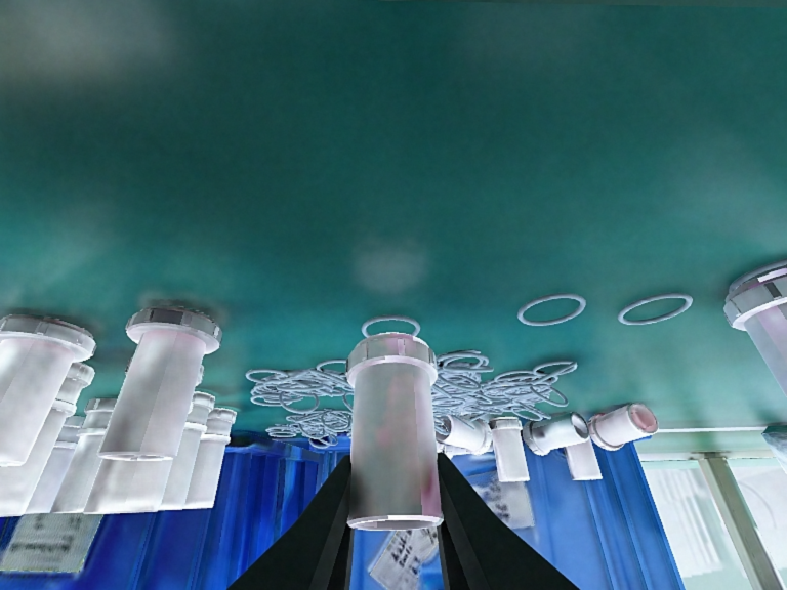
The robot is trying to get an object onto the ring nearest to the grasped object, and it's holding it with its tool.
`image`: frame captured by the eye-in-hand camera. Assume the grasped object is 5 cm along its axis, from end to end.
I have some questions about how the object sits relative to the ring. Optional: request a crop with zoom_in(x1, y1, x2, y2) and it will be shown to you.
zoom_in(190, 170, 570, 550)
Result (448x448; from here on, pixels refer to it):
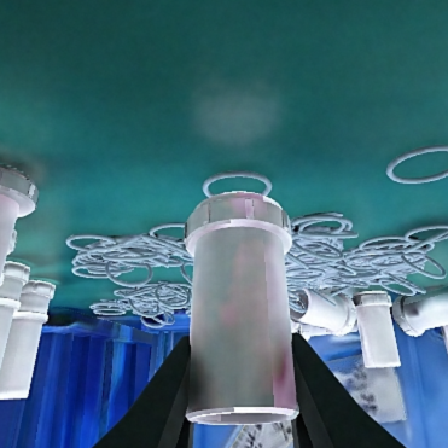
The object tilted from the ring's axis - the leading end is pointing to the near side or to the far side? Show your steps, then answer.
If it were straight, the object would be seen about 69° from end-on
It's seen about 60° from end-on
Its tail end leans 69 - 60 = 9° to the near side, so its leading end points to the far side
Final answer: Far side
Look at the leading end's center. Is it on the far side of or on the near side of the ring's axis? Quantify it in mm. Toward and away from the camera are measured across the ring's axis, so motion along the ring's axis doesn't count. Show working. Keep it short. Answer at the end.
Leading end at (238, 214), ring at (237, 190)
Gap along the axis ≈ 15.1 mm
Pushed straight on, it lands at (237, 169)
Its miss has a component of 20.5 px to the near side
Scale that way ≈ 1.33 px/mm
Offset = 20.5 / 1.33 = 15.4 mm
Final answer: Near side, 15.4 mm
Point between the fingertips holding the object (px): (241, 354)
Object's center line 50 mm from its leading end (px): (242, 416)
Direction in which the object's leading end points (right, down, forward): [-0.02, -0.77, 0.64]
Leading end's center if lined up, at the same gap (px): (238, 232)
